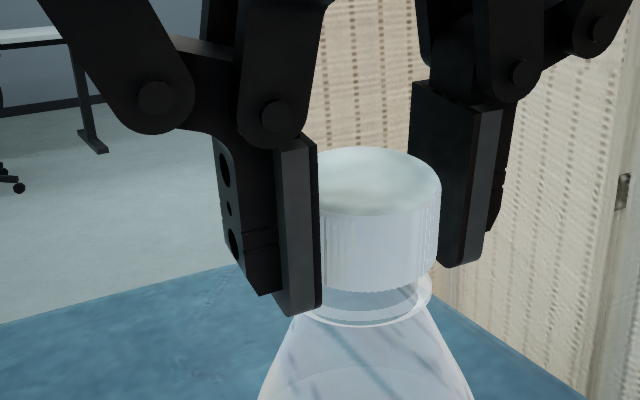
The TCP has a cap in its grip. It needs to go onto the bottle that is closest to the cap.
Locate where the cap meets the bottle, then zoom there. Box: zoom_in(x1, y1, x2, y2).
zoom_in(220, 80, 530, 390)
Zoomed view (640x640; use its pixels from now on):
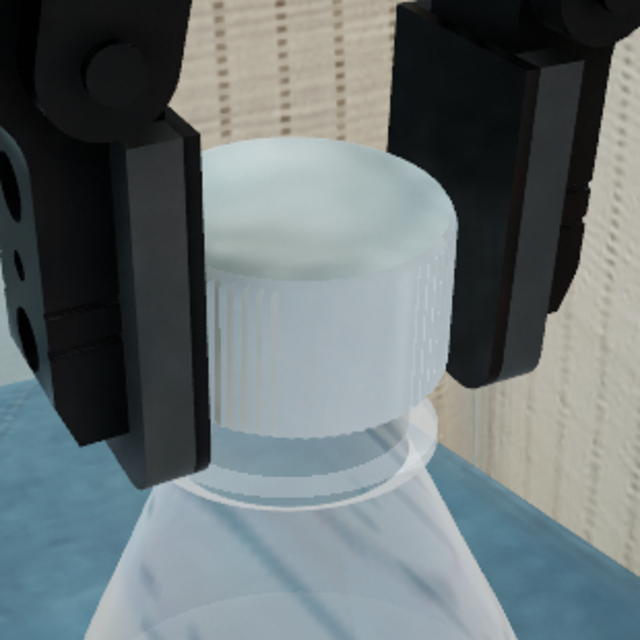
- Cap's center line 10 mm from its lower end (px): (294, 265)
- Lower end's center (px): (292, 345)
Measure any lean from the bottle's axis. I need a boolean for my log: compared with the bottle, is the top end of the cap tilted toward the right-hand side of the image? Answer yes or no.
yes
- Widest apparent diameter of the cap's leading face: 306 px
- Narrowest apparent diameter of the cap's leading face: 172 px
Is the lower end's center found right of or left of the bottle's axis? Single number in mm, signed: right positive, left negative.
+0.6
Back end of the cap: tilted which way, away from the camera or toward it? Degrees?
Toward the camera, 9°
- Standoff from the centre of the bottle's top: 8.3 mm
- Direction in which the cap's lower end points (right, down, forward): [0.02, 0.87, 0.49]
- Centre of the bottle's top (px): (289, 415)
